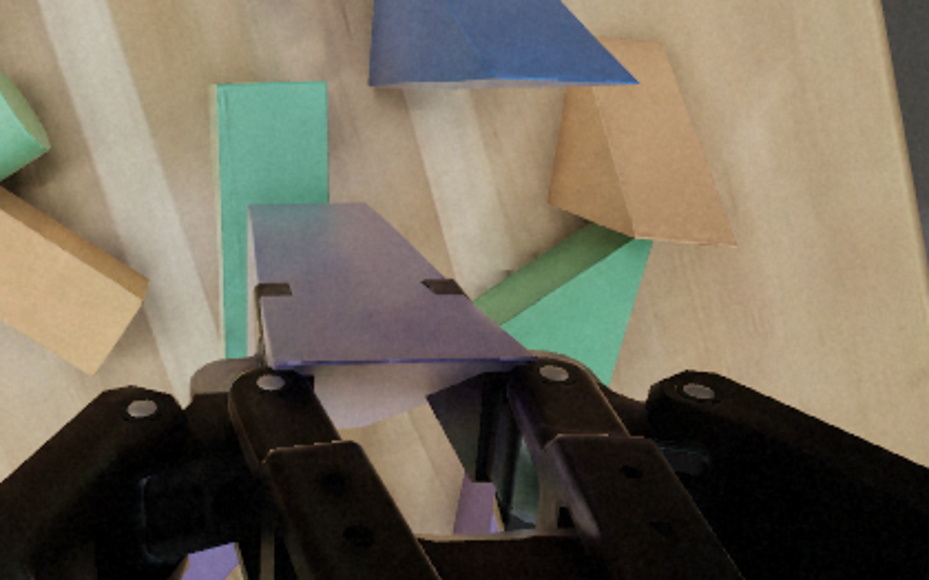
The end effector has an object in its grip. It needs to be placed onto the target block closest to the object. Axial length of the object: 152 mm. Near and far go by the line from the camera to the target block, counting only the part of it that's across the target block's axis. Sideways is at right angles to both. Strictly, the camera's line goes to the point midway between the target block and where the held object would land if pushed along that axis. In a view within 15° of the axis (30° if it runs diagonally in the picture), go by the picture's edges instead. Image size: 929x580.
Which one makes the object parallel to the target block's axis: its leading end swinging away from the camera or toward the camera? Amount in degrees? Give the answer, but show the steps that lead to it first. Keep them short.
If it were straight, the object would be seen about 18° from end-on
It's seen about 18° from end-on
Its tail end leans 18 - 18 = 0°
Answer: 0°
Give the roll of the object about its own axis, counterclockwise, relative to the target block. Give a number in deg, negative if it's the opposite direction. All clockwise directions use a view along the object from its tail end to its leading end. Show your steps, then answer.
Across its leading end, its midline runs from [246, 318] to [362, 316]
Matched to the target block, that would run from [246, 319] to [362, 315]
So it's rolled about 1° clockwise
Answer: -1
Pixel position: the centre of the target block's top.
[276, 306]
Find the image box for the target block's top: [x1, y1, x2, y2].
[215, 79, 332, 515]
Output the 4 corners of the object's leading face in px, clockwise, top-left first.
[246, 202], [365, 201], [360, 426], [246, 428]
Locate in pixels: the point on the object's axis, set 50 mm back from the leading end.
[328, 370]
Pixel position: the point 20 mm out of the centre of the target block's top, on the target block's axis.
[283, 322]
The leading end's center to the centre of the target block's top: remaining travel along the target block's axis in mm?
Can't tell exactly from this far: about 12 to 42 mm. A closer look would help.
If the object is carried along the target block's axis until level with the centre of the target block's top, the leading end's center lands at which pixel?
[297, 303]
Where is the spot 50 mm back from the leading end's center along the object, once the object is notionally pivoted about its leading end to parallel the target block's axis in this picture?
[331, 369]
